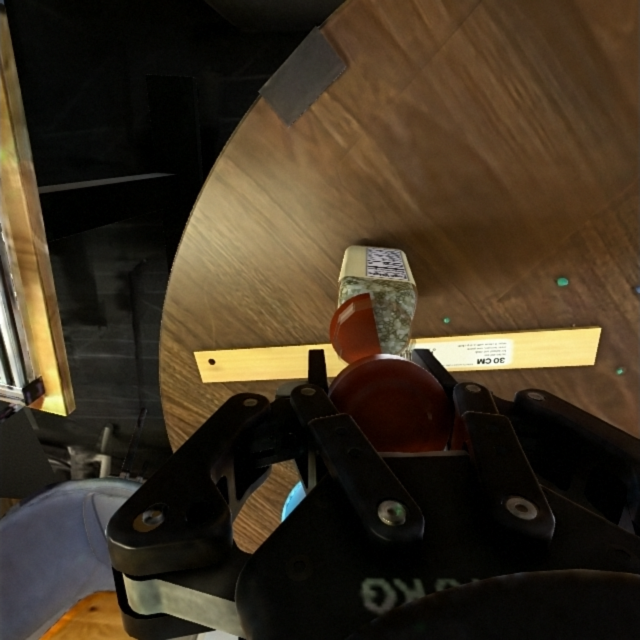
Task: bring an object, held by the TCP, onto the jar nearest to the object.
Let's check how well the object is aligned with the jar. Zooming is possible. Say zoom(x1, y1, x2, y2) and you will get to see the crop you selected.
zoom(280, 230, 550, 500)
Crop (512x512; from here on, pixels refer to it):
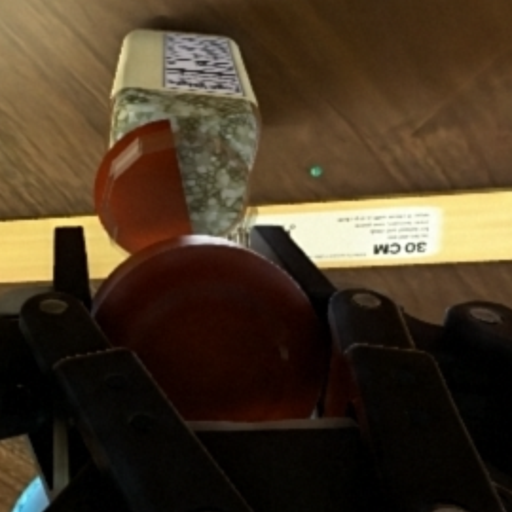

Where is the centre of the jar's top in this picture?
(178, 212)

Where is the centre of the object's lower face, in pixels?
(192, 346)

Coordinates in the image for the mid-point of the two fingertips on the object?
(163, 258)

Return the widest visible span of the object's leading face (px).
227 px

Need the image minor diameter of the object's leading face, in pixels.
218 px

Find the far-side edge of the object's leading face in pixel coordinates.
(205, 456)

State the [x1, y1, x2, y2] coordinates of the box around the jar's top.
[102, 141, 257, 277]

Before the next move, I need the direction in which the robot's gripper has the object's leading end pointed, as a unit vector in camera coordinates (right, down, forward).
[-0.04, -0.06, 1.00]

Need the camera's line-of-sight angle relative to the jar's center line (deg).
28.3°

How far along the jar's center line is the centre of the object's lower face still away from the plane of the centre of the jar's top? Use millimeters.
43.4 mm

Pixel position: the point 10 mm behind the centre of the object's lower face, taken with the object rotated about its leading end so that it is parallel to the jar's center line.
(194, 381)

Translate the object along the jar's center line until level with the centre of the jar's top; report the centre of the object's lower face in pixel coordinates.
(186, 236)

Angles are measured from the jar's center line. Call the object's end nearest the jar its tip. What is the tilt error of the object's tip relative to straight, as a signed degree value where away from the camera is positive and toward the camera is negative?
+21.2°

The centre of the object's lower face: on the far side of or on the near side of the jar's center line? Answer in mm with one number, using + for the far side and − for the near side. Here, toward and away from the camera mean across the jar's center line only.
6.7

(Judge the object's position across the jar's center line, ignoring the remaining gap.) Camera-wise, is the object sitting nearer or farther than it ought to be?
farther

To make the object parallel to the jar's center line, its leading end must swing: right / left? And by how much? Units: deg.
Right, 10.4°

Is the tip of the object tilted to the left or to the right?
The tip is tilted to the left.

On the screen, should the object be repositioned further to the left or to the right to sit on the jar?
It should be repositioned further to the left.
